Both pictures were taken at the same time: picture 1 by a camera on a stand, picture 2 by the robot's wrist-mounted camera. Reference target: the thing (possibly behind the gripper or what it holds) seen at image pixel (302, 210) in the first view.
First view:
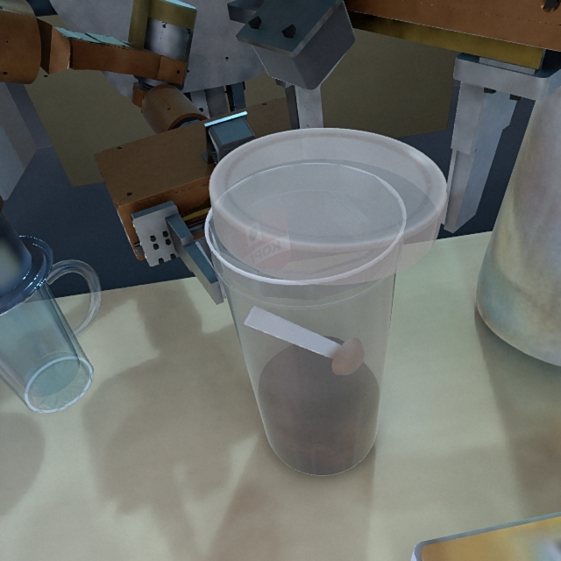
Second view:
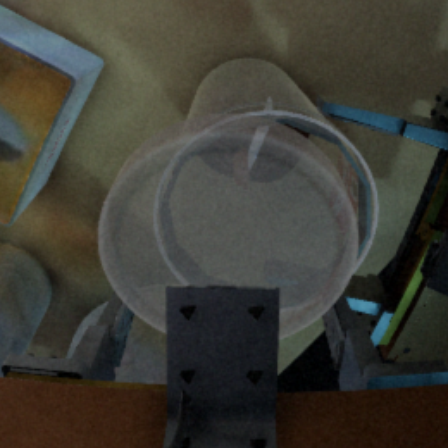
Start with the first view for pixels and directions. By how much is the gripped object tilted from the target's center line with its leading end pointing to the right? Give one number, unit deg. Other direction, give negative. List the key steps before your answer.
Leading end at (324, 210)
10 mm back along its center line: (325, 190)
If it were straight, that would be at (323, 191)
The difference has a component of 1.9 px to the right
At about 2.37 px/mm, that's 1.9 / 2.37 = 0.8 mm
Its rear end leans asin(0.8 / 10) = 5° that way, so its leading end points to the left
Answer: -5

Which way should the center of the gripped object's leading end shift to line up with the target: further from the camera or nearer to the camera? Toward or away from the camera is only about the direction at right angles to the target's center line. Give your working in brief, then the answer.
The first view: leading end at (324, 210), target at (302, 210)
The second view: leading end at (228, 231), target at (268, 224)
Let g be the gap along the axis, d the offset away from the first view's camera, and s the offset to the right in the first view
s ≈ 9.9 mm
In the first view it looks -0.8 mm out along the axis: 0.82 g + 0.57 d - 0.02 s = -0.8
In the second view it looks -15.9 mm across the axis (right is positive): 0.61 d - 0.8 s = -15.9
Solving: g = 8.4 mm, d = -13.1 mm
Answer: Further

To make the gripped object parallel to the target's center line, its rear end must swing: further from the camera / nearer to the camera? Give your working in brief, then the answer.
Leading end at (324, 210)
10 mm back along its center line: (325, 190)
If it were straight, that would be at (323, 191)
The difference has a component of 0.4 px further from the camera
At about 1.29 px/mm, that's 0.4 / 1.29 = 0.3 mm
Its rear end leans asin(0.3 / 10) = 2° that way, so its leading end points nearer to the camera
Answer: Nearer
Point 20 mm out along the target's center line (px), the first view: (299, 173)
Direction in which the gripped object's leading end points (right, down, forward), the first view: [0.02, 0.75, 0.66]
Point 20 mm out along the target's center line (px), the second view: (272, 248)
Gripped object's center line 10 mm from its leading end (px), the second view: (227, 245)
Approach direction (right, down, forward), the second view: [0.05, -0.43, 0.90]
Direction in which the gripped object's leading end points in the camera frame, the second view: [0.08, -0.51, 0.86]
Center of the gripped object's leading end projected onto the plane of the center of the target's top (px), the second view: (228, 221)
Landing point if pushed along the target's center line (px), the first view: (325, 226)

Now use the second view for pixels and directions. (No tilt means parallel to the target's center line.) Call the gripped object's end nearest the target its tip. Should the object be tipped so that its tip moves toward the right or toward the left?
Its tip should move toward the left.

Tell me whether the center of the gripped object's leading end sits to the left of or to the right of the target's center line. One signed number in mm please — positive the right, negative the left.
-16.2

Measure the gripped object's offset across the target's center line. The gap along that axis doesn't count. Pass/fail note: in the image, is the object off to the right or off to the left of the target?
Off to the left
